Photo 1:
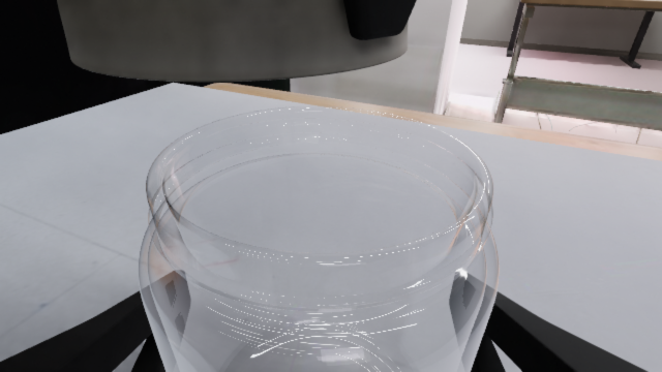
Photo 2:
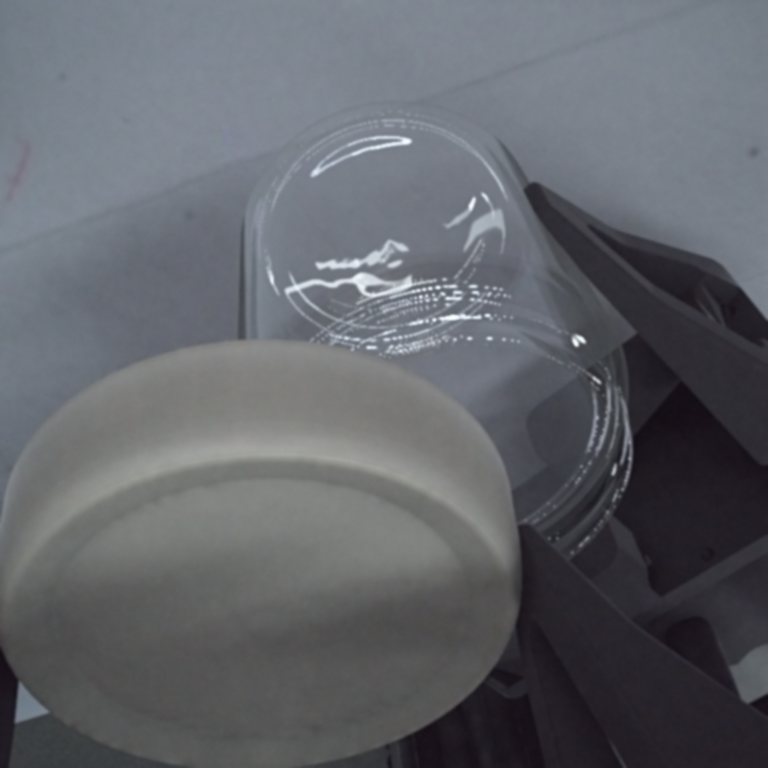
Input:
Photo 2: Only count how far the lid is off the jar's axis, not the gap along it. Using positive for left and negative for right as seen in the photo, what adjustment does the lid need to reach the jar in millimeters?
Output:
-35 mm
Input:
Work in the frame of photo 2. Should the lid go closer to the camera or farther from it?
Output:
Farther
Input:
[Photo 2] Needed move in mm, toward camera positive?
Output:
-13 mm
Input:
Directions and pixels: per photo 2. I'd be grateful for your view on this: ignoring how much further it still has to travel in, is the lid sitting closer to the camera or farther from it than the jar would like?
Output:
closer
